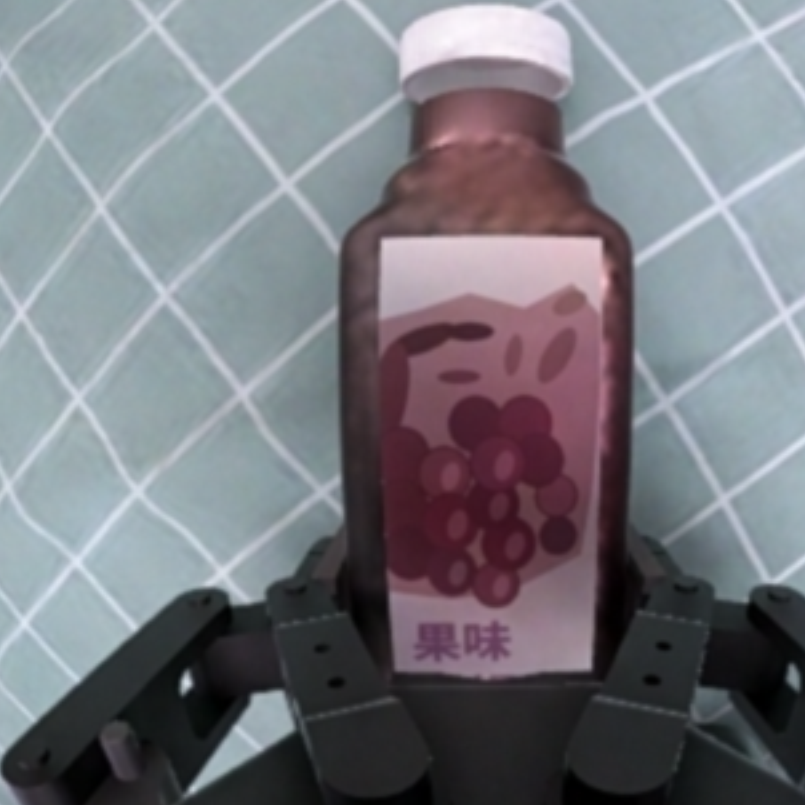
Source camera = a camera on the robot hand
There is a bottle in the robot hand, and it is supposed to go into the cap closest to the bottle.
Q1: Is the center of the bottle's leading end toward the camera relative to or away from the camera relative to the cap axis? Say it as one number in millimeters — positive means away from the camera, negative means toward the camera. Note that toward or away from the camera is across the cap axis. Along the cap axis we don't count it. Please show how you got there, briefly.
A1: Leading end at (486, 121), cap at (486, 87)
Gap along the axis ≈ 9.6 mm
Pushed straight in, it lands at (486, 84)
Its miss has a component of 2.6 px toward the camera
Scale that way ≈ 1.33 px/mm
Offset = 2.6 / 1.33 = 2.0 mm
Final answer: -2.0
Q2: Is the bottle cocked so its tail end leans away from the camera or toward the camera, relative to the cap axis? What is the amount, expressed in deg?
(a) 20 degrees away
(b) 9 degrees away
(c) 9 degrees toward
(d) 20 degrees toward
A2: c
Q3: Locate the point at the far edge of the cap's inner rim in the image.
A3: (486, 109)
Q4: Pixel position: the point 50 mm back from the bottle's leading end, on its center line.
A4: (487, 325)
